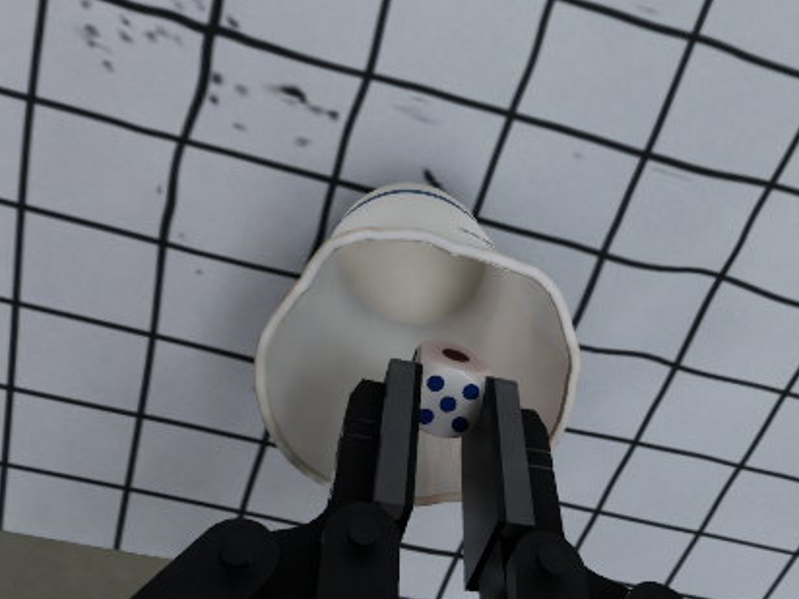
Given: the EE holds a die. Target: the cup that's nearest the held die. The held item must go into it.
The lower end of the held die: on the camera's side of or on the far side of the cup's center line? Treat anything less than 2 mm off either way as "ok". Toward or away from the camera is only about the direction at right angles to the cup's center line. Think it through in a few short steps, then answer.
Leading end at [442, 373], cup at [424, 380]
Gap along the axis ≈ 2.5 mm
Pushed straight in, it lands at [442, 367]
Its miss has a component of 13.0 px towards the camera
Scale that way ≈ 3.58 px/mm
Offset = 13.0 / 3.58 = 3.6 mm
Answer: Camera's side
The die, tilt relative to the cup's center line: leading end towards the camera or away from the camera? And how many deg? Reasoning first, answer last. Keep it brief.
Leading end at [442, 373]
10 mm back along its center line: [445, 392]
If it were straight, that would be at [444, 399]
The difference has a component of 6.7 px towards the camera
At about 3.81 px/mm, that's 6.7 / 3.81 = 1.8 mm
Its back end leans asin(1.8 / 10) = 10° that way, so its leading end points away from the camera
Answer: 10° away
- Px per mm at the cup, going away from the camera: 3.5
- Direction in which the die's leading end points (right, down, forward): [-0.08, -0.24, 0.97]
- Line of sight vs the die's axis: 24°
